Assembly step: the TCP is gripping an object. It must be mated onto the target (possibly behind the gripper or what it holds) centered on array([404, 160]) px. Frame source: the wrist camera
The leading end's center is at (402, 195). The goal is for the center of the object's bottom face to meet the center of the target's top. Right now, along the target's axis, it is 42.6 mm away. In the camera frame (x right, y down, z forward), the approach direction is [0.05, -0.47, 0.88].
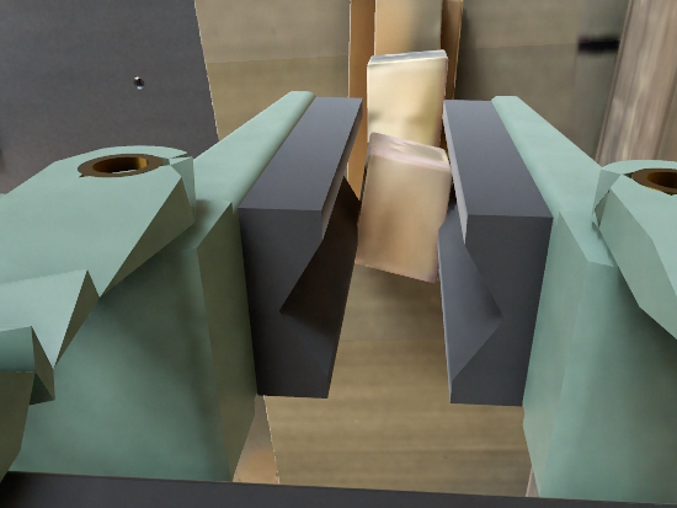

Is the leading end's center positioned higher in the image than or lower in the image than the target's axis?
higher
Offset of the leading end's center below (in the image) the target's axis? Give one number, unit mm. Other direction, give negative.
-5.5
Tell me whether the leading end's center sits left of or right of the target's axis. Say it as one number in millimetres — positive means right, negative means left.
0.2
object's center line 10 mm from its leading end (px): (401, 215)
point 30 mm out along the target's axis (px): (402, 201)
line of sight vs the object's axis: 19.0°
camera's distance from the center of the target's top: 15.1 cm
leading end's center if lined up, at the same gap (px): (401, 224)
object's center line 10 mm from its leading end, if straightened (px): (401, 215)
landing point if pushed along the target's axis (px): (406, 137)
